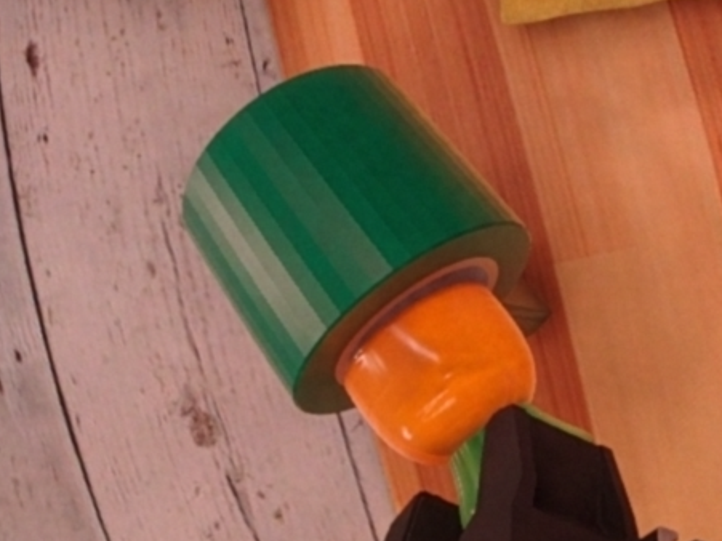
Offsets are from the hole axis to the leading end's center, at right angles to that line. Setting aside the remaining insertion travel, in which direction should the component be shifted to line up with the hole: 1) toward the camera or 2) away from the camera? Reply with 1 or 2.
2

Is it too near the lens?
Yes

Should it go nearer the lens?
No

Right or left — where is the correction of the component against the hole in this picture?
Right

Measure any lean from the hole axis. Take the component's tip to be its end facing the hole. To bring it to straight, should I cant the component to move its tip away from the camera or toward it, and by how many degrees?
Tip toward the camera, 3°
